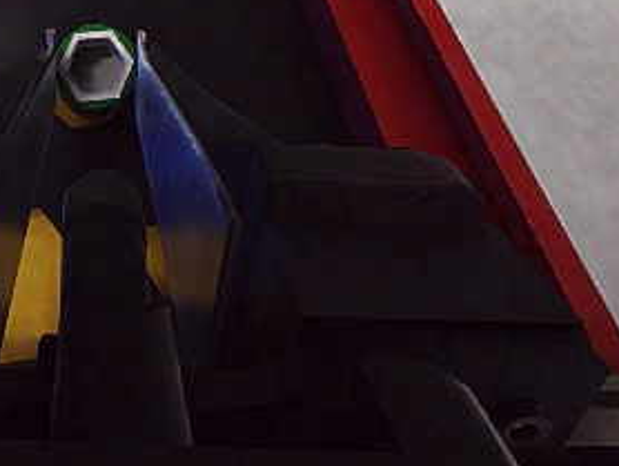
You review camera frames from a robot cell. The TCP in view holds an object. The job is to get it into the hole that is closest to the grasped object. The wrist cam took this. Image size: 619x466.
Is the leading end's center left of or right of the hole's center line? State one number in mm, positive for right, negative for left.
3.0
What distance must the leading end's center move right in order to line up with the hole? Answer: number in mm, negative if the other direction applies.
-3.0
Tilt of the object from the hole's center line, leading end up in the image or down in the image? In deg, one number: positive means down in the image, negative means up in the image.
-5
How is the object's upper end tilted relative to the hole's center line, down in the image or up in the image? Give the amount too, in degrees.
5° down
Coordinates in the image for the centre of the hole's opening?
x=84, y=85
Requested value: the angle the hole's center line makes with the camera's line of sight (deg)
14
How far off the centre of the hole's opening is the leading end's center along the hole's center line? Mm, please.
Unclear from nearly end-on: about 0 to 14 mm. A look from the side would help.
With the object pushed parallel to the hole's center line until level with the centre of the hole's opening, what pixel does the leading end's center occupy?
x=93, y=86
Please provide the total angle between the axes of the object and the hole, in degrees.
5
